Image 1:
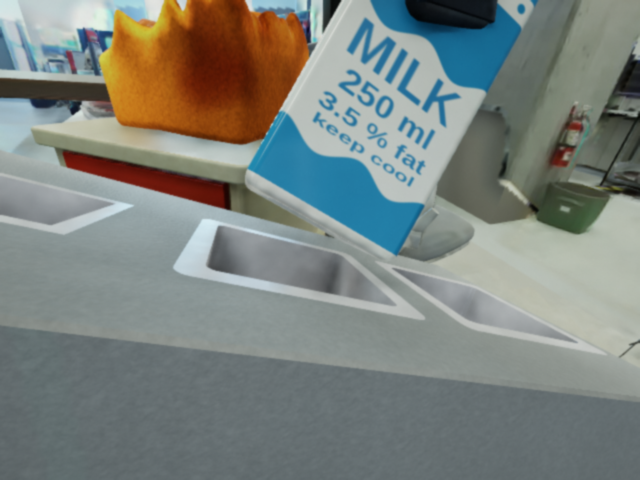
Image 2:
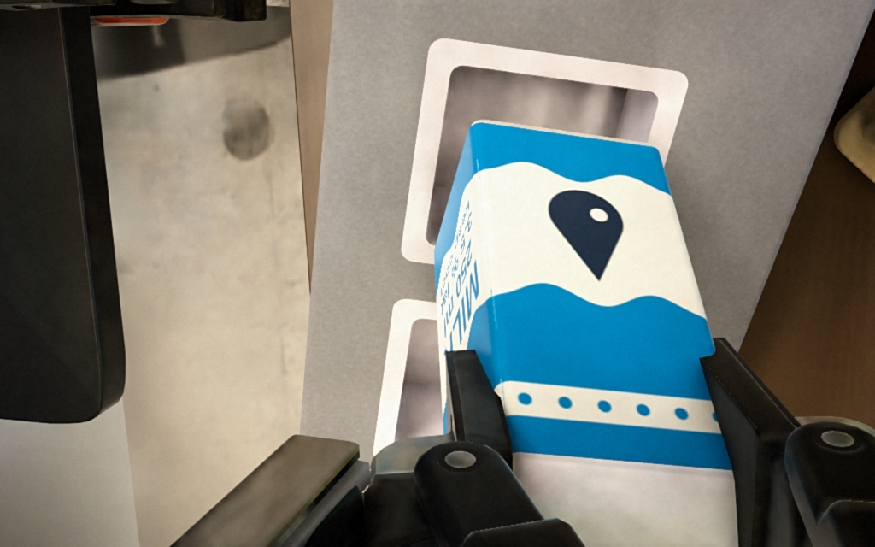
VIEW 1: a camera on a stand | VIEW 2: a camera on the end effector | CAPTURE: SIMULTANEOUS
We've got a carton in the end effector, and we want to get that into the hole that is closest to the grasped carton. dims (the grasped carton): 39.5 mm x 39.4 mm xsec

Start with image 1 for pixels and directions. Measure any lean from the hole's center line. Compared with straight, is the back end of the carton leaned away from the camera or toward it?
Away from the camera

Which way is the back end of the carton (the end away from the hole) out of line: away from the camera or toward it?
Away from the camera

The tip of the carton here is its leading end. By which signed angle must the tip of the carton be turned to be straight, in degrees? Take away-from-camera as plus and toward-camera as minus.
+9°

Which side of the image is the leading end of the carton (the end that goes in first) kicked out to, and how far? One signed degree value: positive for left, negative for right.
12°
